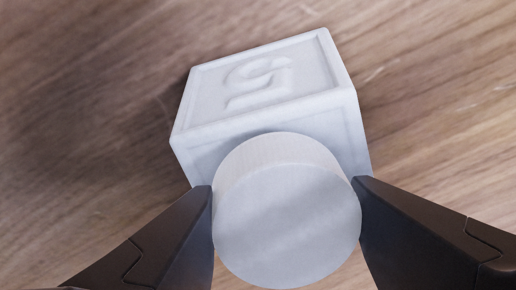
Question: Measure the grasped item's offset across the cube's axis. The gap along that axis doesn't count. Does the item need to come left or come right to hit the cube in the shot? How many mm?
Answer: Right, 1.8 mm
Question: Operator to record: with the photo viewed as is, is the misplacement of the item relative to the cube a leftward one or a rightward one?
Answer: Leftward
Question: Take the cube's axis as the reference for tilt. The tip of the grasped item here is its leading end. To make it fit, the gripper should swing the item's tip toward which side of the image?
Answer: Right
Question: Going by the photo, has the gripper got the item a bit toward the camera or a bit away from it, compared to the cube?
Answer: A bit toward the camera, 5.6 mm.
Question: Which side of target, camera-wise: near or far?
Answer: Near.
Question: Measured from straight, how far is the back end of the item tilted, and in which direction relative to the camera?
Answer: 9.2°, toward the camera
